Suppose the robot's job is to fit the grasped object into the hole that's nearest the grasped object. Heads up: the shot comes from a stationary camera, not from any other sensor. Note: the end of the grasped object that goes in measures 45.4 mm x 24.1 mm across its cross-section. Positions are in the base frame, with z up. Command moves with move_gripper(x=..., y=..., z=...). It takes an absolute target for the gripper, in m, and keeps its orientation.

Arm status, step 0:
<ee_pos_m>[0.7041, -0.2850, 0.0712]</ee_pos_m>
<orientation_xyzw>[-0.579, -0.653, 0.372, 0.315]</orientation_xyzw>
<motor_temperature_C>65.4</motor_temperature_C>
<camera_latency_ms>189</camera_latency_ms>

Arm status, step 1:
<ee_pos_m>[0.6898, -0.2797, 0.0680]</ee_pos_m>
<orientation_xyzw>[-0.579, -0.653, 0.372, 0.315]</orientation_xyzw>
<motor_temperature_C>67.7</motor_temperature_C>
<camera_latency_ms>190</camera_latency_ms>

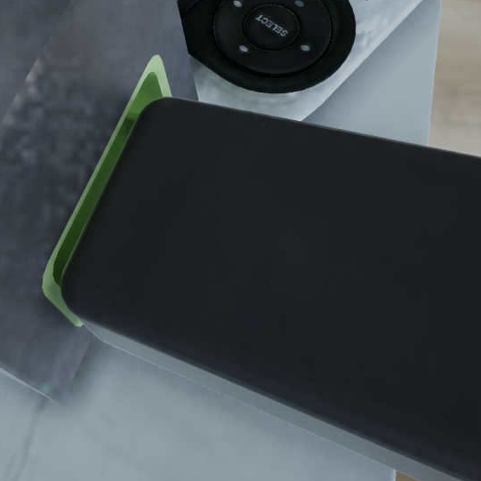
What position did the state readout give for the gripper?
[0.6898, -0.2797, 0.0680]
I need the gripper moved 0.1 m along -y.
move_gripper(x=0.6898, y=-0.3797, z=0.0680)
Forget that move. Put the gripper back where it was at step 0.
move_gripper(x=0.7041, y=-0.2850, z=0.0712)
